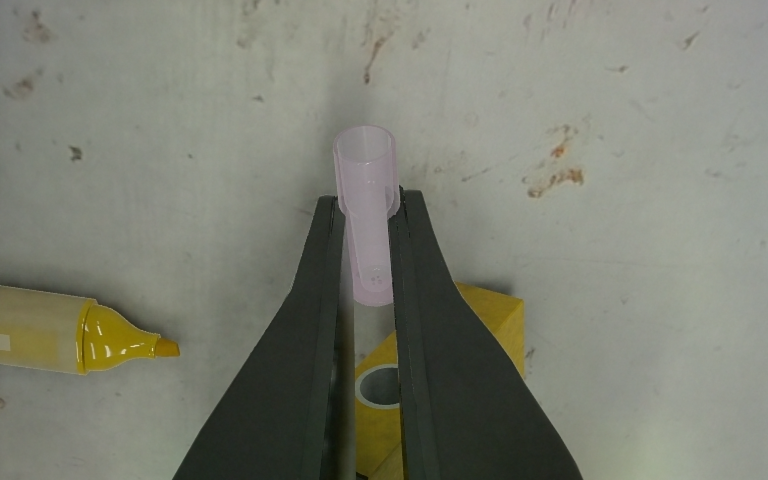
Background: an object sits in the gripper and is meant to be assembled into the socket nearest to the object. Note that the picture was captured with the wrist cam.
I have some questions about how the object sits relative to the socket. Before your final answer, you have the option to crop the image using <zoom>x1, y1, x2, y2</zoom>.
<zoom>210, 30, 640, 460</zoom>
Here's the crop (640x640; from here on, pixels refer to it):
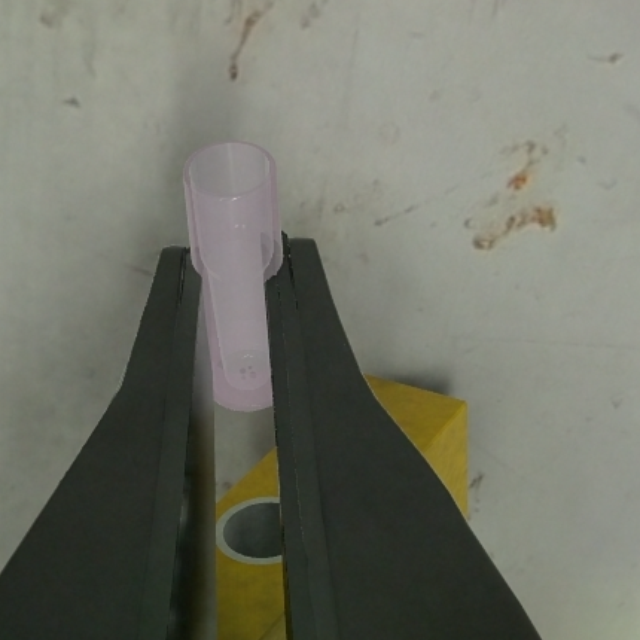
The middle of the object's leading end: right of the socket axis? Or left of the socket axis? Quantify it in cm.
left, 0.01 cm
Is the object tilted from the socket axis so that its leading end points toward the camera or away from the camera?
away
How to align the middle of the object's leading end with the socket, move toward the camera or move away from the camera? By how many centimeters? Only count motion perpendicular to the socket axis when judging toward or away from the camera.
0.00 cm
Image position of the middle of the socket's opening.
(265, 529)
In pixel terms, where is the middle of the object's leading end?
(248, 378)
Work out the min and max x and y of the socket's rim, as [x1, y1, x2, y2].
[223, 502, 308, 558]
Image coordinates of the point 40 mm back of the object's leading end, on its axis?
(229, 167)
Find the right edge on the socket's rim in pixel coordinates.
(308, 524)
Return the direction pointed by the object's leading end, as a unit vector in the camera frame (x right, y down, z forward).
[0.05, 0.69, 0.72]
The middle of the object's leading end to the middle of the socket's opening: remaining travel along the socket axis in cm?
2.89 cm
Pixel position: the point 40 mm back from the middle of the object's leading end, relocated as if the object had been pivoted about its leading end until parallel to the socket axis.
(219, 122)
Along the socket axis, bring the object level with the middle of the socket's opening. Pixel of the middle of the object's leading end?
(265, 529)
